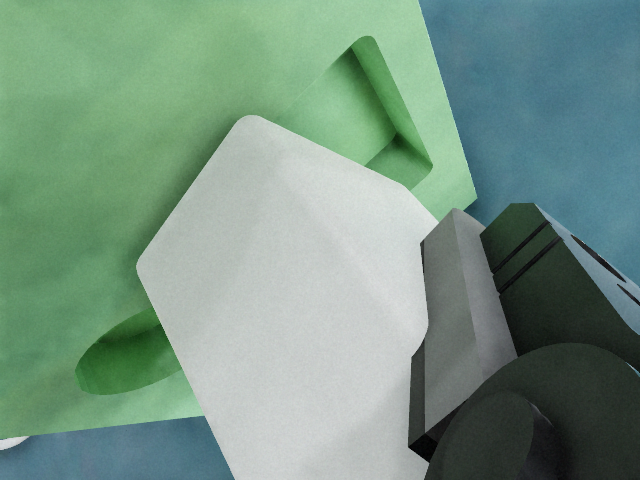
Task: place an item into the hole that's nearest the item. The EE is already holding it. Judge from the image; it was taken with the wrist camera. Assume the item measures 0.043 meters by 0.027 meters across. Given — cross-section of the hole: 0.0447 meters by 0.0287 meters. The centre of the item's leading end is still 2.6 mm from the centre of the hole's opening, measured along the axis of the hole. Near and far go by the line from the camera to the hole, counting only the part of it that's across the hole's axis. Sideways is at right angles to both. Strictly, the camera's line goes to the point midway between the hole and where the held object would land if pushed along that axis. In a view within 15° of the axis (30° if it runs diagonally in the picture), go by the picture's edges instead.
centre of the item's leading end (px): (288, 216)
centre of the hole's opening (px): (346, 174)
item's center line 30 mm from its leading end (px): (404, 374)
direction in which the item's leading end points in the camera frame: [-0.53, -0.71, 0.46]
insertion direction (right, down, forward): [-0.55, -0.70, 0.46]
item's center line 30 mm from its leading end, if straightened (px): (406, 373)
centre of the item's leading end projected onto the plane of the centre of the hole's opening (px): (280, 205)
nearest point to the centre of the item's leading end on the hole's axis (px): (355, 184)
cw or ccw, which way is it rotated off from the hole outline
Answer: ccw
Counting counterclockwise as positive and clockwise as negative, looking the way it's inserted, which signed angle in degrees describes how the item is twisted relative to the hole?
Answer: 14°
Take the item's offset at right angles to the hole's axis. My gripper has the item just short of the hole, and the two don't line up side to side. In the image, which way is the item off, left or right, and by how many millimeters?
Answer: Left, 12 mm
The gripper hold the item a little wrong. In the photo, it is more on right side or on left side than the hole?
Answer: Left side
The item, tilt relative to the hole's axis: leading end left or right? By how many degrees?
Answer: right, 1 deg
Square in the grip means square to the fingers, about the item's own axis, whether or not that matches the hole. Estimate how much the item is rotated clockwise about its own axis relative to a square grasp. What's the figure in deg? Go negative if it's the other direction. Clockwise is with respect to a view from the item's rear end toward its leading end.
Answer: 5
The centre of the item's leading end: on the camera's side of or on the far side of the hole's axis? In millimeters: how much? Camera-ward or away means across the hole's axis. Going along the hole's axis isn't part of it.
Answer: camera's side, 6 mm
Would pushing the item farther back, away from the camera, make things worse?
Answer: No
